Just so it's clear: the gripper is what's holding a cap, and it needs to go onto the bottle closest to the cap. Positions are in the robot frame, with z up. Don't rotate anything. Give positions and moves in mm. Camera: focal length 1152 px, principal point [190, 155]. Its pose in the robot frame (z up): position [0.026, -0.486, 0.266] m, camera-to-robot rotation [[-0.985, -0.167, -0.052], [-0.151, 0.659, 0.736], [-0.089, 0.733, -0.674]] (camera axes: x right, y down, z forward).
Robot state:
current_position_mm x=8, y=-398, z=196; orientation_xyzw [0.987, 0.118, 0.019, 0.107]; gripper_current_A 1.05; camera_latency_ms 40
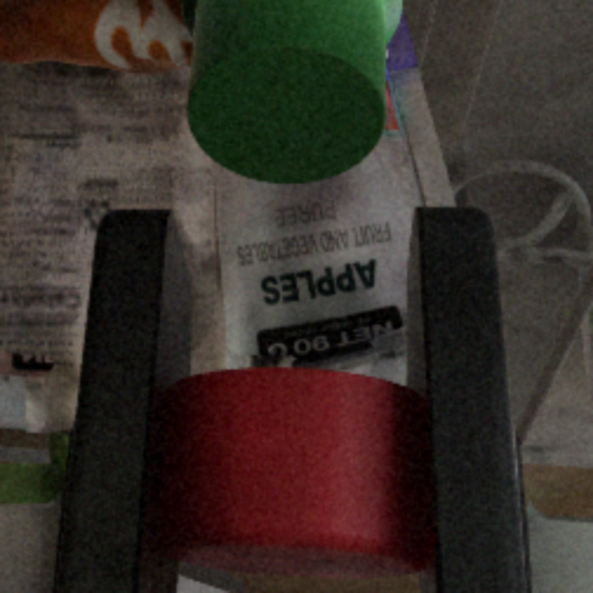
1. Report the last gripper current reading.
1.05 A
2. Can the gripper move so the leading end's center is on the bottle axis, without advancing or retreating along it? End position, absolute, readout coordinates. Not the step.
x=11, y=-403, z=196
